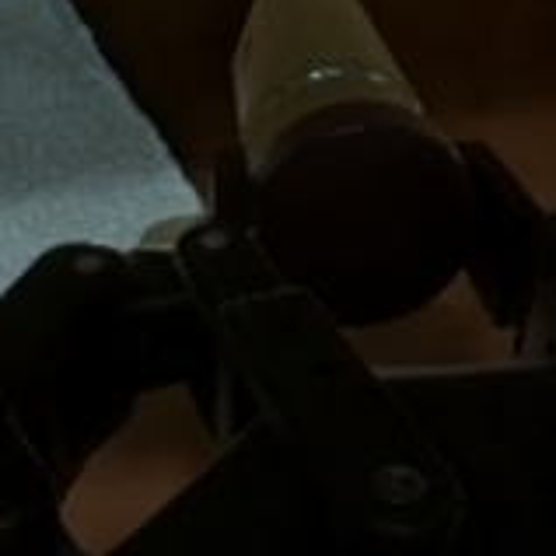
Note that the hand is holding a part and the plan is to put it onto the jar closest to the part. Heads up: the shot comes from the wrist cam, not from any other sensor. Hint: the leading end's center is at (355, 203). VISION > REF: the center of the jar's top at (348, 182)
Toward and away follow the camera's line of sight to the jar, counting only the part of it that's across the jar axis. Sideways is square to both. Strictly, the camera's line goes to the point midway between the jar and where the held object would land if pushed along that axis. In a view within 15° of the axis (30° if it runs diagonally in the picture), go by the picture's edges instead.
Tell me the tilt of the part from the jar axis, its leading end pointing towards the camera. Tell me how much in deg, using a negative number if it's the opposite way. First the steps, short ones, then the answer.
Leading end at (355, 203)
10 mm back along its center line: (364, 229)
If it were straight, that would be at (364, 231)
The difference has a component of 2.0 px nearer to the camera
At about 4.35 px/mm, that's 2.0 / 4.35 = 0.5 mm
Its rear end leans asin(0.5 / 10) = 3° that way, so its leading end points further from the camera
=> -3

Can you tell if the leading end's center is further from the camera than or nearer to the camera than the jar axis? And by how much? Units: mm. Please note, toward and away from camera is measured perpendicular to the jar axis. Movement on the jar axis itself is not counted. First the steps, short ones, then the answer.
Leading end at (355, 203), jar at (348, 182)
Gap along the axis ≈ 9.4 mm
Pushed straight on, it lands at (347, 178)
Its miss has a component of 3.4 px nearer to the camera
Scale that way ≈ 4.1 px/mm
Offset = 3.4 / 4.1 = 0.8 mm
=> 0.8 mm nearer

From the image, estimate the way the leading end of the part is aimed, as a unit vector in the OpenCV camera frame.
[0.00, -0.42, 0.91]

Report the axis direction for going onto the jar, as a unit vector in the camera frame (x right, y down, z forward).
[-0.01, -0.46, 0.89]

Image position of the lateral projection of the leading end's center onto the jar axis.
(356, 206)
